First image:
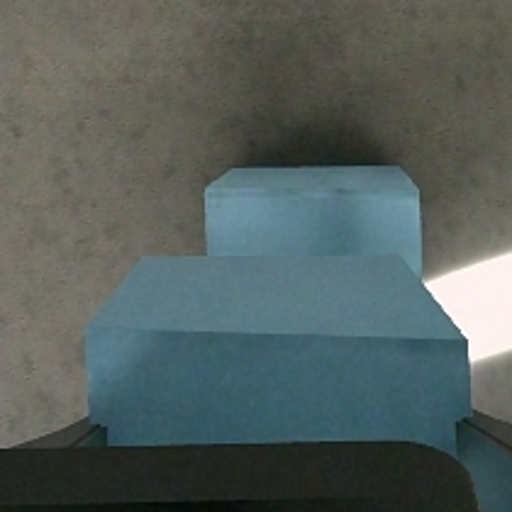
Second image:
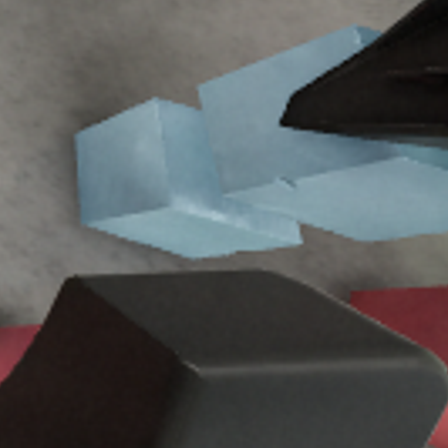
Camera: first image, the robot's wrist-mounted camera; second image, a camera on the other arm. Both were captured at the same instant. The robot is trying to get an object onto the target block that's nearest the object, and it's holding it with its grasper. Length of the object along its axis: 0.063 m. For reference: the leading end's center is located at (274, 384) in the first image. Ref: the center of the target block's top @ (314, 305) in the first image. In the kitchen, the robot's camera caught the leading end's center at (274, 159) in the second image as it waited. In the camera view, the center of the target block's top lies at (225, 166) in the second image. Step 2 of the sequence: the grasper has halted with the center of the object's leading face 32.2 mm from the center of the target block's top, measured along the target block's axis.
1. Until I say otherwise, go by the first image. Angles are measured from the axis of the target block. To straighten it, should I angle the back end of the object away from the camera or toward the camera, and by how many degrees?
Away from the camera, 2 degrees

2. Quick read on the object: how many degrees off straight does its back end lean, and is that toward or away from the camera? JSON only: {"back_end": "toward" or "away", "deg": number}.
{"back_end": "toward", "deg": 2}

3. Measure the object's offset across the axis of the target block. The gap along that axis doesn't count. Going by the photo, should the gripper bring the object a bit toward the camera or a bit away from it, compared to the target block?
A bit toward the camera, 10.4 mm.

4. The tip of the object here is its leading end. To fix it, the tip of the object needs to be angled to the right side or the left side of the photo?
It needs to be angled to the right side.

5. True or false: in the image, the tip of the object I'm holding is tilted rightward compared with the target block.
False
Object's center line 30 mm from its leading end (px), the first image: (275, 439)
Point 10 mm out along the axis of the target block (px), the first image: (313, 316)
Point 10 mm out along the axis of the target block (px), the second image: (244, 161)
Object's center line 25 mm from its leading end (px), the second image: (340, 142)
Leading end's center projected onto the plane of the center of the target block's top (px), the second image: (209, 177)
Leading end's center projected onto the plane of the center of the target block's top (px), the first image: (283, 339)
